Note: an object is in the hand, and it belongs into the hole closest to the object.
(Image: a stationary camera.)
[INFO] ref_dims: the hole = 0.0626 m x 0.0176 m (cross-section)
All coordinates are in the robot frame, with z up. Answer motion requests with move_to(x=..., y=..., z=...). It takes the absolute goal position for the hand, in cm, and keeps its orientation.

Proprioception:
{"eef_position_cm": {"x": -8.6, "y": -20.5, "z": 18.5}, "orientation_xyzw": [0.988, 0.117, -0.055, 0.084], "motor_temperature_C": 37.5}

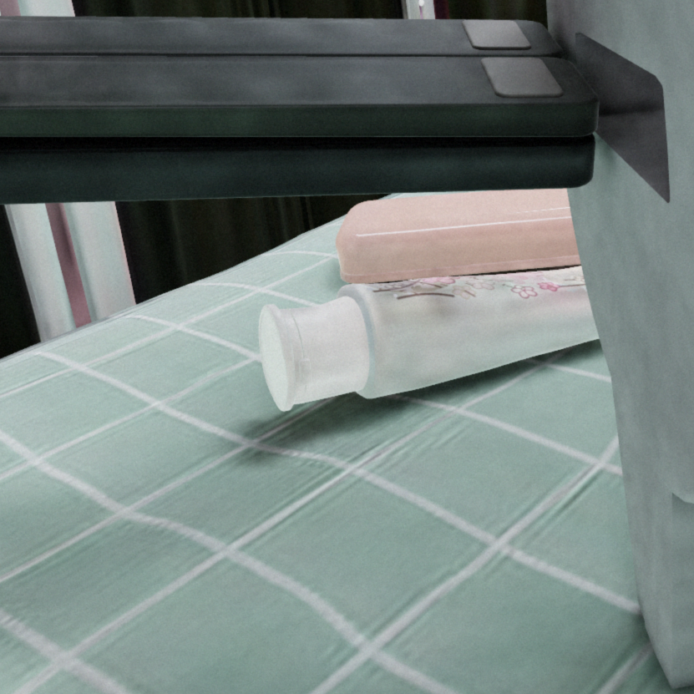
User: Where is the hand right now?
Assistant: {"x": -8.6, "y": -20.5, "z": 18.5}

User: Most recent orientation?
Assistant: [0.988, 0.117, -0.055, 0.084]
